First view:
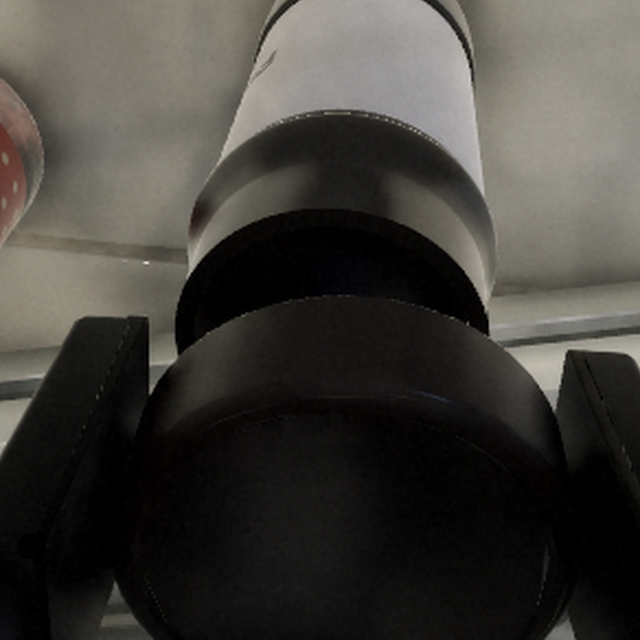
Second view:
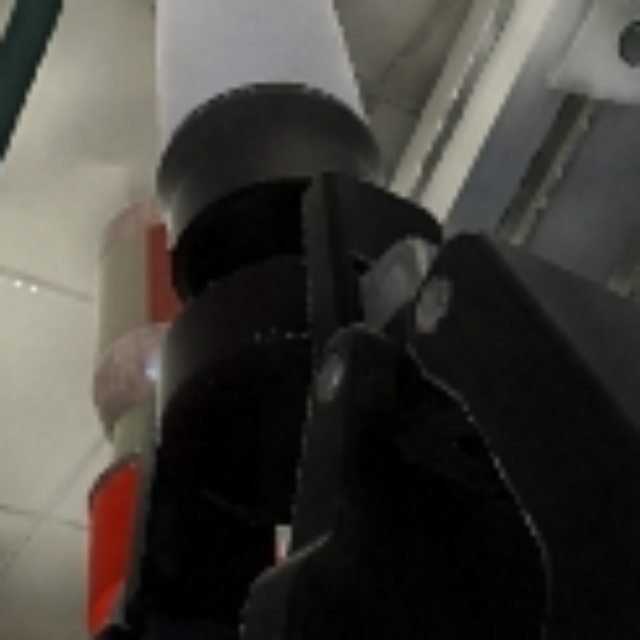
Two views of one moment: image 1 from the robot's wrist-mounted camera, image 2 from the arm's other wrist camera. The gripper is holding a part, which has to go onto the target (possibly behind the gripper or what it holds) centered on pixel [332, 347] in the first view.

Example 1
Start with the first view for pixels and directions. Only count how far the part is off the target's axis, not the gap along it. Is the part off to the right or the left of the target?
It's off to the right.
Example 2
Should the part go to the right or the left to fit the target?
It should go to the left.
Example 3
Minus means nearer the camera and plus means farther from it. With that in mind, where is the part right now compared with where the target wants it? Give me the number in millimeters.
-1.9 mm
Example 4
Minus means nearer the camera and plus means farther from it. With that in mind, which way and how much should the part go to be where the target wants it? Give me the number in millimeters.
+1.9 mm
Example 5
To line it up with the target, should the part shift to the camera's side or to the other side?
the other side
